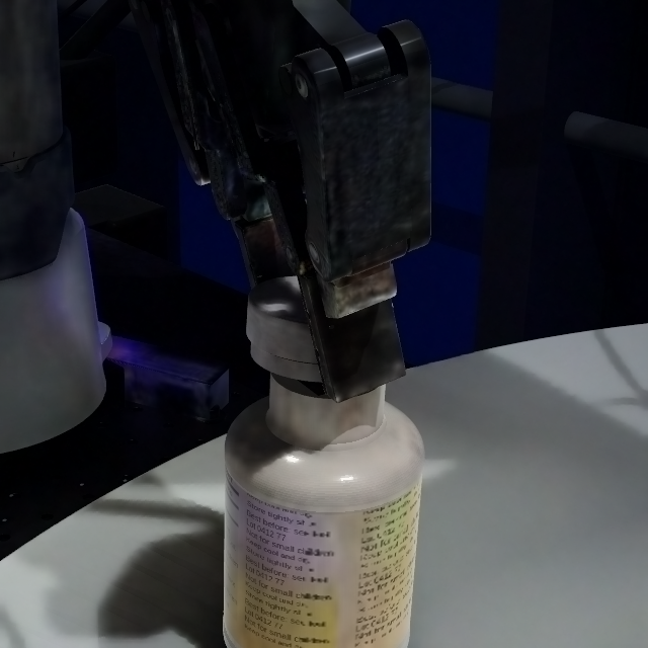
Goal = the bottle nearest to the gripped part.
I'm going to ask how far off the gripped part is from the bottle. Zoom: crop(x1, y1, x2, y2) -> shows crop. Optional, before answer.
crop(210, 260, 490, 540)
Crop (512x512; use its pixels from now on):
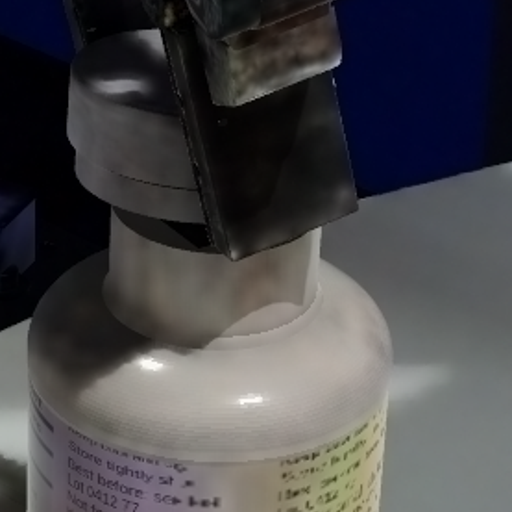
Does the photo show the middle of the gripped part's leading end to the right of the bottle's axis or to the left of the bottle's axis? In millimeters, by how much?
3.5 mm left
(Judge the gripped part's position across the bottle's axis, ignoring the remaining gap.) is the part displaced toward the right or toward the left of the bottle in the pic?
toward the left
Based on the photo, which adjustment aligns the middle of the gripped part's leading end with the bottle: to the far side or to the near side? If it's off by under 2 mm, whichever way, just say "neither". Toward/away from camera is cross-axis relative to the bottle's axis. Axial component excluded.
neither
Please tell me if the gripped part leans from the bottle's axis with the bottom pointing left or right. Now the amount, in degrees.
2° left
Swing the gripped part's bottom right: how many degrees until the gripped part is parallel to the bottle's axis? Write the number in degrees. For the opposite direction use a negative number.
2
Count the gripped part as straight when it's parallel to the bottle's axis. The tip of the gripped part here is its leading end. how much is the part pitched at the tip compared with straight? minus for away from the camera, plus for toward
+5°
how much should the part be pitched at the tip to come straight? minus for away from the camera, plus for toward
-5°
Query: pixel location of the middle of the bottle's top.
(217, 201)
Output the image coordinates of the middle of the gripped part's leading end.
(195, 174)
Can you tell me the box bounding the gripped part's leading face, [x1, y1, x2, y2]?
[75, 128, 315, 223]
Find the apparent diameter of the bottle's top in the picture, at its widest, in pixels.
210
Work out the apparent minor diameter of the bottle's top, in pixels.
100
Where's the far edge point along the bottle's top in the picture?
(218, 152)
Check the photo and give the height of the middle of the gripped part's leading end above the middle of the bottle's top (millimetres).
3.7
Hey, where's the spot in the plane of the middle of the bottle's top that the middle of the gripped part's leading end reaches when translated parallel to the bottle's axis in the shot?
(194, 195)
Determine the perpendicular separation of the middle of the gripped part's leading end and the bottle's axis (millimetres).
3.8
